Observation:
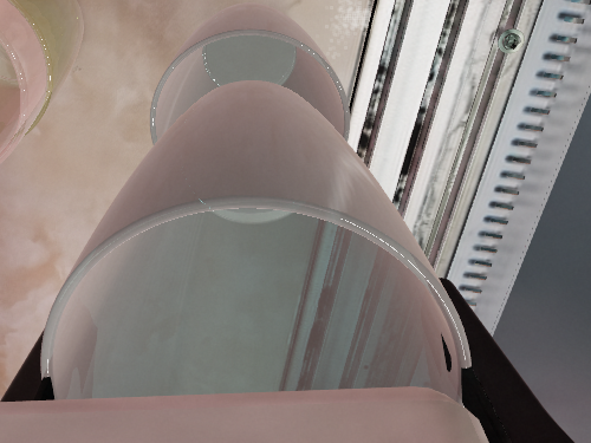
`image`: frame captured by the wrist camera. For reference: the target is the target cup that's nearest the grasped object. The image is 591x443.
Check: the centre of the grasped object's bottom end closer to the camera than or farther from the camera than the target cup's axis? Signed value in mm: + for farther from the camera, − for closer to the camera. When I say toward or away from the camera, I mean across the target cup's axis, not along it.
4

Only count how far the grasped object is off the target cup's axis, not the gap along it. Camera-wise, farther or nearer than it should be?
Farther

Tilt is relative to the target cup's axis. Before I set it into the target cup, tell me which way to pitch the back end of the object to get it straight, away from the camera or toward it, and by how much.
Away from the camera by 2.9°

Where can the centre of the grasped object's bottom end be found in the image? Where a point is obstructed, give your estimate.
[251, 153]

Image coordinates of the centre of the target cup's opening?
[248, 127]

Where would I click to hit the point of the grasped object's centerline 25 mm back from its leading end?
[251, 182]

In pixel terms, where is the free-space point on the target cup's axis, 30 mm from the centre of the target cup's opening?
[248, 161]

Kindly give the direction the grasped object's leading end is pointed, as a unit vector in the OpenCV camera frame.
[0.06, -0.31, 0.95]

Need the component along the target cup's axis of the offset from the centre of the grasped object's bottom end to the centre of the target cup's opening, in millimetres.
15
